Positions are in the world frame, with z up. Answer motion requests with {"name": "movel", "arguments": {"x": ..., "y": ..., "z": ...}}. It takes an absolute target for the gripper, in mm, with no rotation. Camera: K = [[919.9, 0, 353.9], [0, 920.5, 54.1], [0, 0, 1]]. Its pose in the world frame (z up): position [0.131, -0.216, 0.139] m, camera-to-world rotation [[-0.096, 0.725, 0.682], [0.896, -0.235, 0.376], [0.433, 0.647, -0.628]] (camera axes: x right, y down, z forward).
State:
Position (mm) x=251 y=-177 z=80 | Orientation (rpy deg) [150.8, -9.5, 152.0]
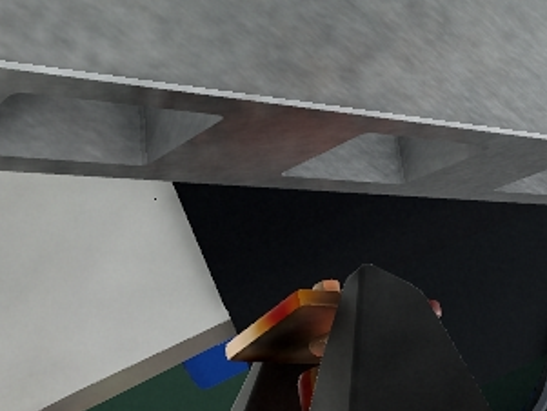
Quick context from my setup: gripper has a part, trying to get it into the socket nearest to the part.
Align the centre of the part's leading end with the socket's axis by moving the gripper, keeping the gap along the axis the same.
{"name": "movel", "arguments": {"x": 249, "y": -166, "z": 84}}
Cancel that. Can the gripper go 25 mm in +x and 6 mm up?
{"name": "movel", "arguments": {"x": 276, "y": -177, "z": 86}}
